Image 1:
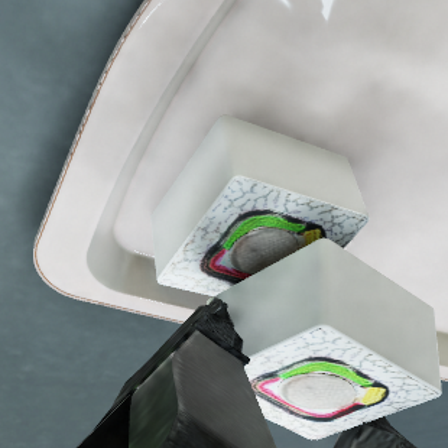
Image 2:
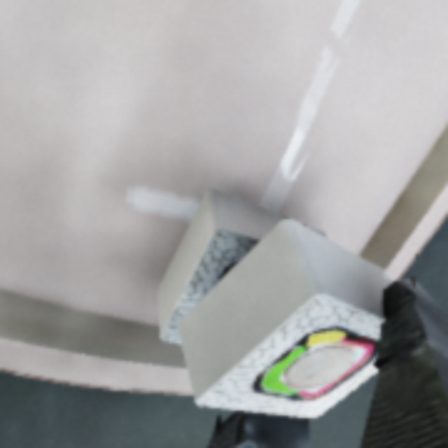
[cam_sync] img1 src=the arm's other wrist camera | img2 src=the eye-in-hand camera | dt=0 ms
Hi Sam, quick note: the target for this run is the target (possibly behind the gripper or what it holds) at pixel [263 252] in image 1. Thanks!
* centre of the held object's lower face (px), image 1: x=319, y=303
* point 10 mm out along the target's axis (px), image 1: x=271, y=287
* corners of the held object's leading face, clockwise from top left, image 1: x=203, y=298, x=324, y=232, x=437, y=307, x=315, y=360
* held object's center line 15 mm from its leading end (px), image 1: x=318, y=363
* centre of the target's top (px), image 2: x=255, y=306
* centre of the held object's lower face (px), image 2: x=288, y=295
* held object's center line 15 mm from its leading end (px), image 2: x=308, y=345
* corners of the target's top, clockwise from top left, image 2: x=216, y=225, x=349, y=272, x=285, y=369, x=156, y=342
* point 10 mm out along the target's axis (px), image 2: x=262, y=331
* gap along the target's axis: 11.0 mm
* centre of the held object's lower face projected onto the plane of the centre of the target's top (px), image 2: x=279, y=269
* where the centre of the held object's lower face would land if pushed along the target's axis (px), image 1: x=308, y=265

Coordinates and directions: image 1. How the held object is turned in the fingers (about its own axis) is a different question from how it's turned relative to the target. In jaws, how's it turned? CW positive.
+5°

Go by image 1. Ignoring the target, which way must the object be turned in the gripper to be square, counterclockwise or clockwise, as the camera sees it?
It must be turned counterclockwise in the gripper.

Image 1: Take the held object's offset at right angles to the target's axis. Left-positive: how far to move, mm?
9.4 mm

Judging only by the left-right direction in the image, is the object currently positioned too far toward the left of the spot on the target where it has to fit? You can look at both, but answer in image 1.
No

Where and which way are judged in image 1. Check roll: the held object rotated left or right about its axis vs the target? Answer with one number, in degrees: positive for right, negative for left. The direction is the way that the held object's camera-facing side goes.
12

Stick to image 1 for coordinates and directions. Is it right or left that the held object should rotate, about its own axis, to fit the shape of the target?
left

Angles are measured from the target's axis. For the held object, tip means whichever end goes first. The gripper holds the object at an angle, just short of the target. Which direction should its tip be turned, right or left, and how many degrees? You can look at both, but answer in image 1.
Left, 14 degrees

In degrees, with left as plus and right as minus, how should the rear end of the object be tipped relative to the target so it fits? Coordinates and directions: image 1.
-14°

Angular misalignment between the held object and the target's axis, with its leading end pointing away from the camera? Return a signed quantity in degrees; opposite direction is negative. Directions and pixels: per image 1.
-2

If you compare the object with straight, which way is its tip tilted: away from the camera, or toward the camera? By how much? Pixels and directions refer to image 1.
Toward the camera, 2 degrees

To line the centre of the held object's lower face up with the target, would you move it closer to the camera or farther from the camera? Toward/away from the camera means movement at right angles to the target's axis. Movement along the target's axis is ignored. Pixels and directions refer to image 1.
closer

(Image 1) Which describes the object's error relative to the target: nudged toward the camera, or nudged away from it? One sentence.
It's nudged away from the camera.

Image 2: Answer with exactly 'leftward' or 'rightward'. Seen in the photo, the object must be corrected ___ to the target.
leftward

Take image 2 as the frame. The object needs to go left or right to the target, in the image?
Left
